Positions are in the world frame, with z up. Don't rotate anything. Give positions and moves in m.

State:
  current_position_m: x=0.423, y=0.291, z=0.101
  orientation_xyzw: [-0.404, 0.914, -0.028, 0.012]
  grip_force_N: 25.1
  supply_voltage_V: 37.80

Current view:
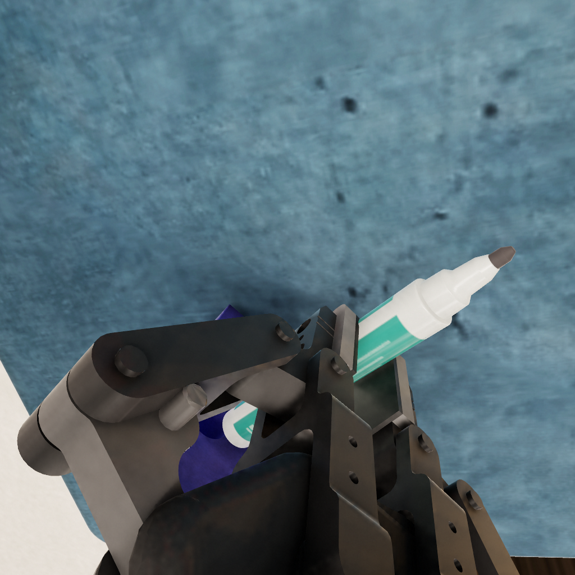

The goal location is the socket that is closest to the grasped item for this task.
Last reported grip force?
25.1 N
